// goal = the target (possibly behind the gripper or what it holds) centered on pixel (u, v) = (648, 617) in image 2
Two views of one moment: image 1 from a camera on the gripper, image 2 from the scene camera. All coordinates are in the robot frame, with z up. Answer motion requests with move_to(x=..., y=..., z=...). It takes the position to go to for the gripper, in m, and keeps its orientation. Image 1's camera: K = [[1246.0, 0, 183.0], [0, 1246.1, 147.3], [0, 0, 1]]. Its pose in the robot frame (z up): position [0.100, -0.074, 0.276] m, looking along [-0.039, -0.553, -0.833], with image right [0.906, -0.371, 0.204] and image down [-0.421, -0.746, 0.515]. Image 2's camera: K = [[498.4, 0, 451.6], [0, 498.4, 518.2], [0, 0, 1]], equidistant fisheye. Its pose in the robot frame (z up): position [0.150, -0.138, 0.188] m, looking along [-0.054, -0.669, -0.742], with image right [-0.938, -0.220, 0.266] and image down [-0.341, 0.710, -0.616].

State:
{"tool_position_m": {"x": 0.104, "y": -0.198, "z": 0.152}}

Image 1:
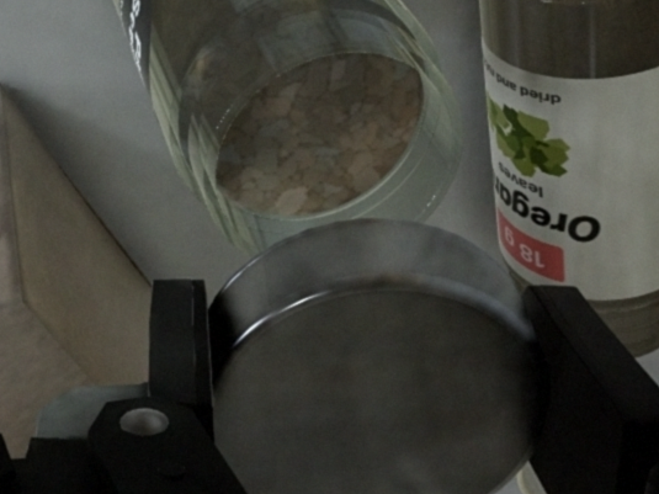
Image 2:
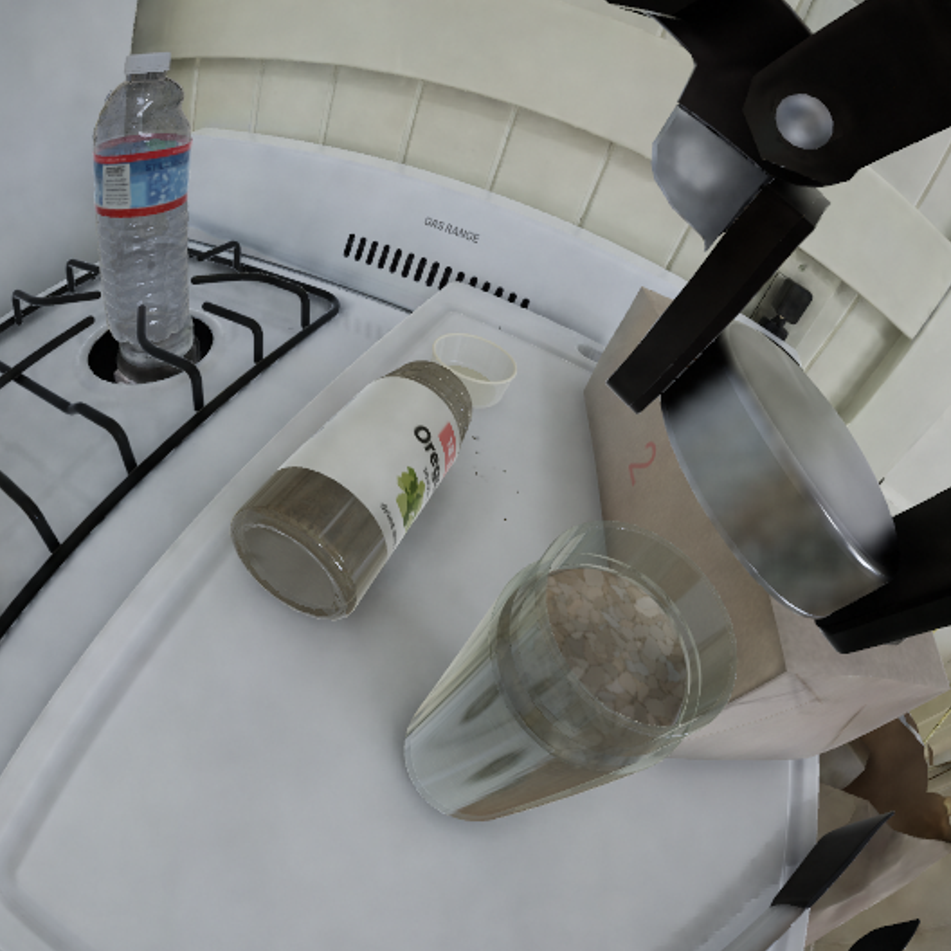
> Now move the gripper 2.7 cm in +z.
move_to(x=0.104, y=-0.198, z=0.179)

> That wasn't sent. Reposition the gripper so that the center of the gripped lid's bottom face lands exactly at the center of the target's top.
move_to(x=0.112, y=-0.184, z=0.130)
